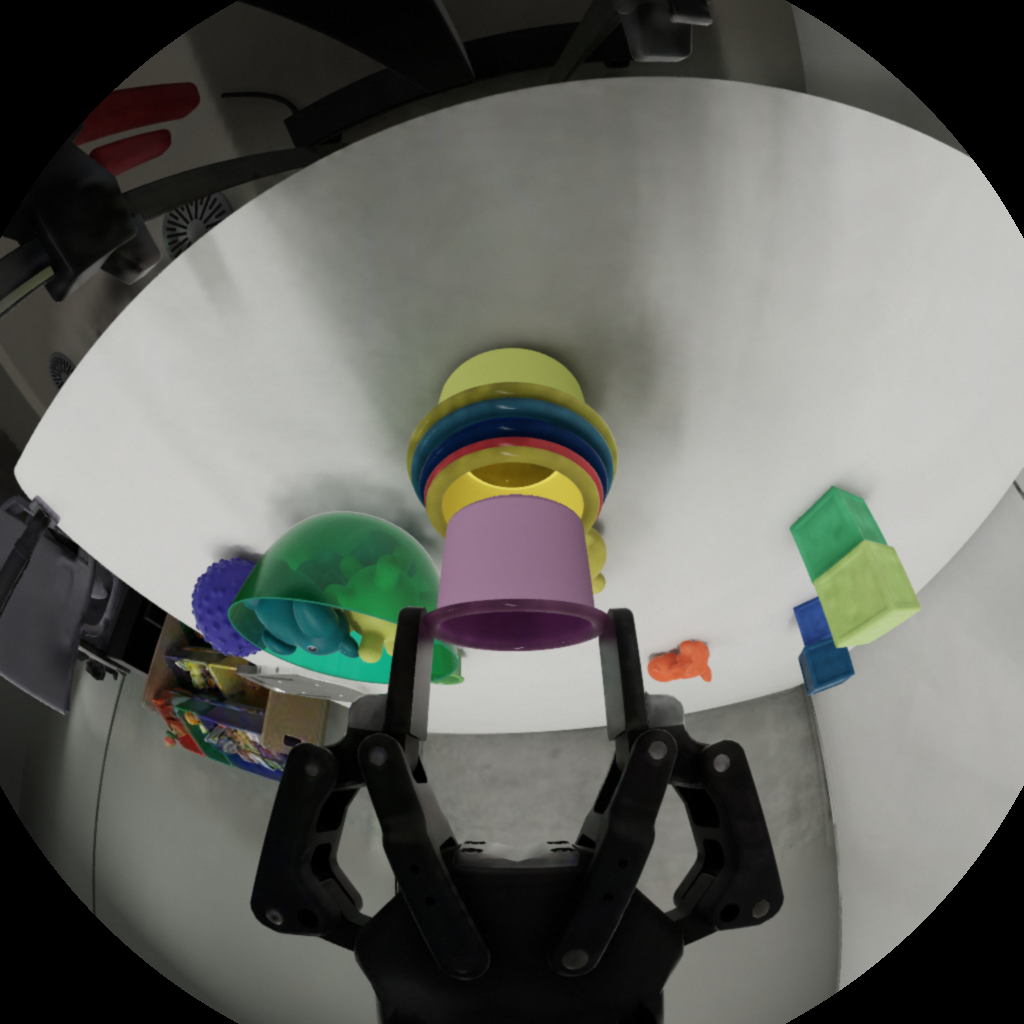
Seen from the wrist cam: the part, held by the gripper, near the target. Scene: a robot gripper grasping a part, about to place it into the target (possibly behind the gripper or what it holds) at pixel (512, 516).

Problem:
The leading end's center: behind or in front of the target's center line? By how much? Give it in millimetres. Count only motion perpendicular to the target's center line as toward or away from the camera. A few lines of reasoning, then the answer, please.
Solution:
Leading end at (515, 527), target at (512, 516)
Gap along the axis ≈ 8.6 mm
Pushed straight in, it lands at (514, 508)
Its miss has a component of 7.3 px toward the viewer
Scale that way ≈ 1.69 px/mm
Offset = 7.3 / 1.69 = 4.3 mm
Answer: 4.3 mm in front
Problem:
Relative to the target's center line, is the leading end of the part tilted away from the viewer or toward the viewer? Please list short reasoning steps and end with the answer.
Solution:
If it were straight, the part would be seen about 53° from end-on
It's seen about 61° from end-on
Its back end leans 61 - 53 = 8° away from the viewer, so its leading end points toward the viewer
Answer: toward
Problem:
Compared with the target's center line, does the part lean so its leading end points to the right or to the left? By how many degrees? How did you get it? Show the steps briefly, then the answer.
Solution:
Leading end at (515, 527)
30 mm back along its center line: (515, 609)
If it were straight, that would be at (516, 604)
The difference has a component of 0.2 px to the left
At about 3.16 px/mm, that's 0.2 / 3.16 = 0.1 mm
Its back end leans asin(0.1 / 30) = 0° that way
Answer: 0°
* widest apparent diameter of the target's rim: 146 px
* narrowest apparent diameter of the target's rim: 92 px
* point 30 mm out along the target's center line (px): (513, 586)
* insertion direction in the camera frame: [0.00, -0.78, 0.63]
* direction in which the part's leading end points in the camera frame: [0.00, -0.86, 0.51]
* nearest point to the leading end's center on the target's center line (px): (513, 534)
